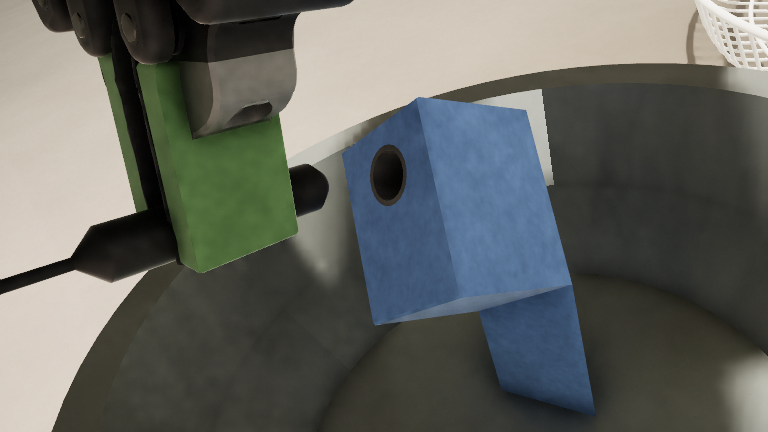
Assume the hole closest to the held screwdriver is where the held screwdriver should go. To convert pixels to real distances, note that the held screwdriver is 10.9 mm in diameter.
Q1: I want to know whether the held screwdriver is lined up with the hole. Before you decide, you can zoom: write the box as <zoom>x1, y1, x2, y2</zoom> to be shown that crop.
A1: <zoom>240, 70, 440, 270</zoom>
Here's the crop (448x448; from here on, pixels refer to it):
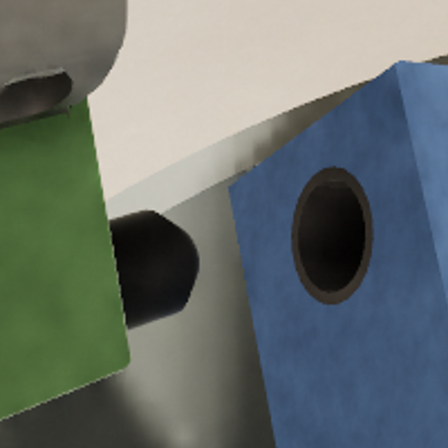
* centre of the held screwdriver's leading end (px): (181, 254)
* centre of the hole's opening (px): (330, 236)
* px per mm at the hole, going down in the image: 9.4
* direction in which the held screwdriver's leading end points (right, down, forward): [0.73, -0.29, 0.62]
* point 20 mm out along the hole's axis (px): (166, 231)
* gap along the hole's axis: 16.3 mm
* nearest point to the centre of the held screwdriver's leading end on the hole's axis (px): (199, 232)

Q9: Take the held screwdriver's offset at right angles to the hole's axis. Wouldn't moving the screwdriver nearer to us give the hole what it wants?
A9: Yes

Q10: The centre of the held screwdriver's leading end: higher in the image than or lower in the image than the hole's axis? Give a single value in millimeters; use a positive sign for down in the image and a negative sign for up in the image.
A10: 2.3

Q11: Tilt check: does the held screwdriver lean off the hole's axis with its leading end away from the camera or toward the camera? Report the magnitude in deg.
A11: away, 5 deg
